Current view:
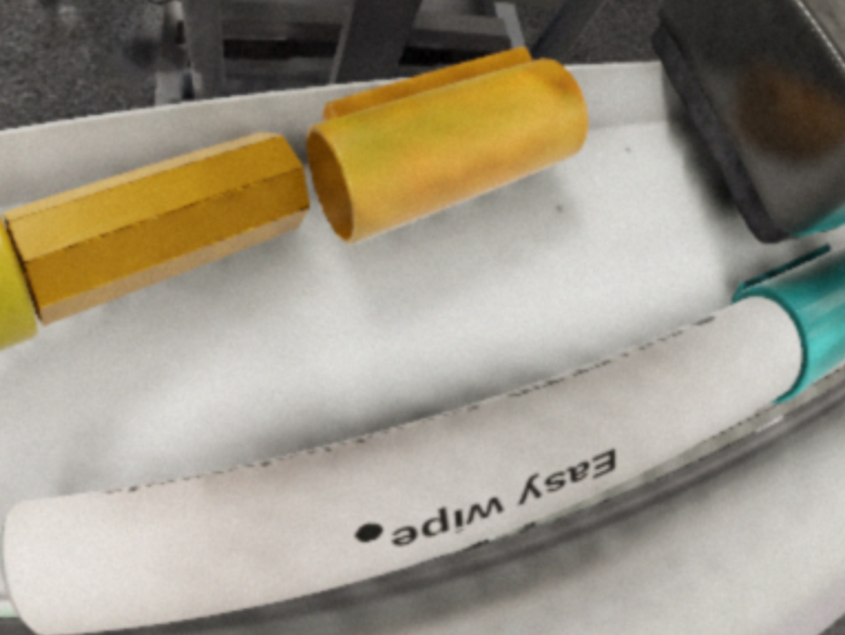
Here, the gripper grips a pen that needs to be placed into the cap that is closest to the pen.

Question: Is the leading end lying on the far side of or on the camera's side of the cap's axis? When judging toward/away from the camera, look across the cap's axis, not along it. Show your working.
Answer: Leading end at [279, 179], cap at [329, 186]
Gap along the axis ≈ 5.1 mm
Pushed straight in, it lands at [315, 168]
Its miss has a component of 7.9 px away from the camera
Scale that way ≈ 1.95 px/mm
Offset = 7.9 / 1.95 = 4.1 mm
So: Far side
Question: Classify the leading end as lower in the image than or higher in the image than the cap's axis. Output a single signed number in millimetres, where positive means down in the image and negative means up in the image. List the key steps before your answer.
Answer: Leading end at [279, 179], cap at [329, 186]
Gap along the axis ≈ 5.1 mm
Pushed straight in, it lands at [315, 168]
Its miss has a component of 21.7 px up in the image
Scale that way ≈ 7.54 px/mm
Offset = 21.7 / 7.54 = 2.9 mm
So: -2.9
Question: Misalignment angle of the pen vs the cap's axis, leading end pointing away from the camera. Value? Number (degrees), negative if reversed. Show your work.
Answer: If it were straight, the pen would be seen about 79° from end-on
It's seen about 61° from end-on
Its back end leans 79 - 61 = 18° towards the camera, so its leading end points away from the camera
So: 18
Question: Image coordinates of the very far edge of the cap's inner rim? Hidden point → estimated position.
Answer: [315, 189]
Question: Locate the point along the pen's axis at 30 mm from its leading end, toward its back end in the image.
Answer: [65, 254]
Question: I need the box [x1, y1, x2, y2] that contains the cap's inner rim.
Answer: [307, 131, 353, 239]
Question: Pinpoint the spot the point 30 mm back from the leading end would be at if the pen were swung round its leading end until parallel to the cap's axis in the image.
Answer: [65, 250]
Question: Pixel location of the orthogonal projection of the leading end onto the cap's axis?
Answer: [292, 198]
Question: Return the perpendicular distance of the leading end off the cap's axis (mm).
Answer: 5.0 mm
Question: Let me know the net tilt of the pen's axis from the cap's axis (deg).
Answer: 18 deg
